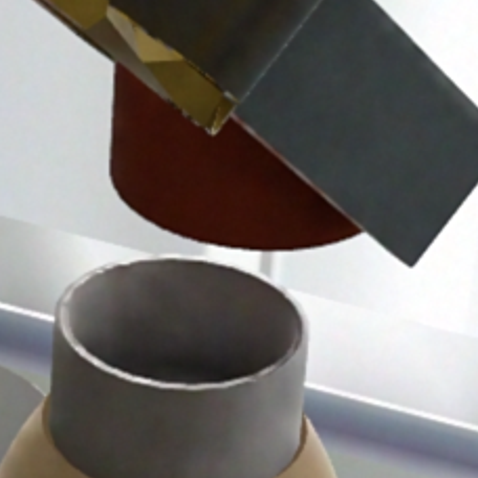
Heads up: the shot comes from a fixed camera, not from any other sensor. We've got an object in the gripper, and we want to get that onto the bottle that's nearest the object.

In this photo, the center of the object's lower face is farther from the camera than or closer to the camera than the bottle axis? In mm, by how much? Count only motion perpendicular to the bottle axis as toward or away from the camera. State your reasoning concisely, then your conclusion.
Bottom at (255, 175), bottle at (182, 320)
Gap along the axis ≈ 23.4 mm
Pushed straight on, it lands at (242, 318)
Its miss has a component of 7.1 px farther from the camera
Scale that way ≈ 3.87 px/mm
Offset = 7.1 / 3.87 = 1.8 mm
So: farther, 1.8 mm
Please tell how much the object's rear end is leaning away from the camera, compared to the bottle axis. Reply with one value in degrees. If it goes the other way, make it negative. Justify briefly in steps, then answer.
Bottom at (255, 175)
10 mm back along its center line: (260, 111)
If it were straight, that would be at (260, 112)
The difference has a component of 0.2 px farther from the camera
At about 3.63 px/mm, that's 0.2 / 3.63 = 0.1 mm
Its rear end leans asin(0.1 / 10) = 1° that way, so its bottom points closer to the camera
So: +1
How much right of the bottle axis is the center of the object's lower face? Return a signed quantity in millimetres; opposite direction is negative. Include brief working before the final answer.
Bottom at (255, 175), bottle at (182, 320)
Gap along the axis ≈ 23.4 mm
Pushed straight on, it lands at (242, 318)
Its miss has a component of 59.5 px right
Scale that way ≈ 7.13 px/mm
Offset = 59.5 / 7.13 = 8.3 mm
So: +8.3
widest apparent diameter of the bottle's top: 257 px
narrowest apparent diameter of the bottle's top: 139 px
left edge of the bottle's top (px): (53, 310)
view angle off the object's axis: 60°
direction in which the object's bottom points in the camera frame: [-0.09, 0.84, 0.54]
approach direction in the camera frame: [-0.10, 0.83, 0.55]
